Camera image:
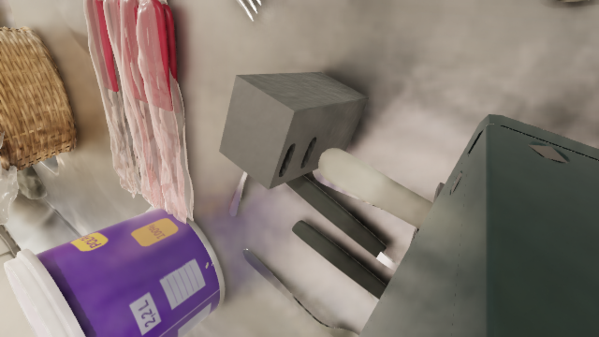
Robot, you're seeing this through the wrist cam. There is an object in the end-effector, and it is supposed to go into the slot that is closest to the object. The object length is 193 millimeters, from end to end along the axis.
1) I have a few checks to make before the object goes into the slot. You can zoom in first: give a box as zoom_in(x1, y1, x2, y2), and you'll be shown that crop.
zoom_in(270, 60, 460, 250)
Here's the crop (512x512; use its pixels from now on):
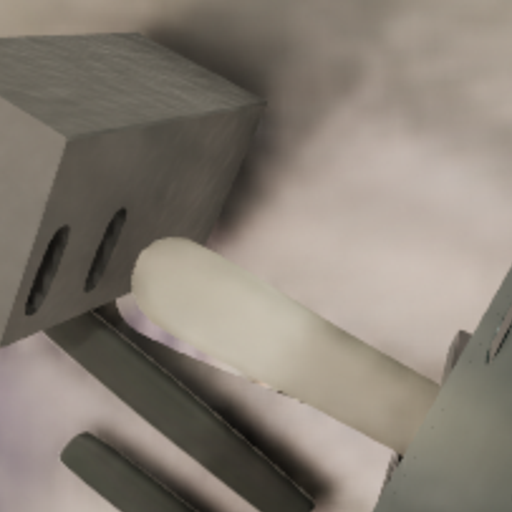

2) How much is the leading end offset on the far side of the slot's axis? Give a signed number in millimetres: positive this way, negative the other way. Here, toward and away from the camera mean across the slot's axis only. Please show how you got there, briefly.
Leading end at (136, 263), slot at (105, 251)
Gap along the axis ≈ 8.9 mm
Pushed straight in, it lands at (102, 240)
Its miss has a component of 8.1 px to the near side
Scale that way ≈ 2.09 px/mm
Offset = 8.1 / 2.09 = 3.9 mm
Final answer: -3.9

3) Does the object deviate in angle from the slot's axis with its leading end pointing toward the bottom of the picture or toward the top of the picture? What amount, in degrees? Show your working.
Leading end at (136, 263)
50 mm back along its center line: (368, 392)
If it were straight, that would be at (356, 410)
The difference has a component of 21.9 px toward the top of the picture
At about 5.73 px/mm, that's 21.9 / 5.73 = 3.8 mm
Its rear end leans asin(3.8 / 50) = 4° that way, so its leading end points toward the bottom of the picture
Final answer: 4° down

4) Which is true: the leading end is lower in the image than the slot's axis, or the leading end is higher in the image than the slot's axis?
higher
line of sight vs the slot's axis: 65°
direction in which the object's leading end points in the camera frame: [-0.79, -0.47, 0.40]
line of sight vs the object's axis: 69°
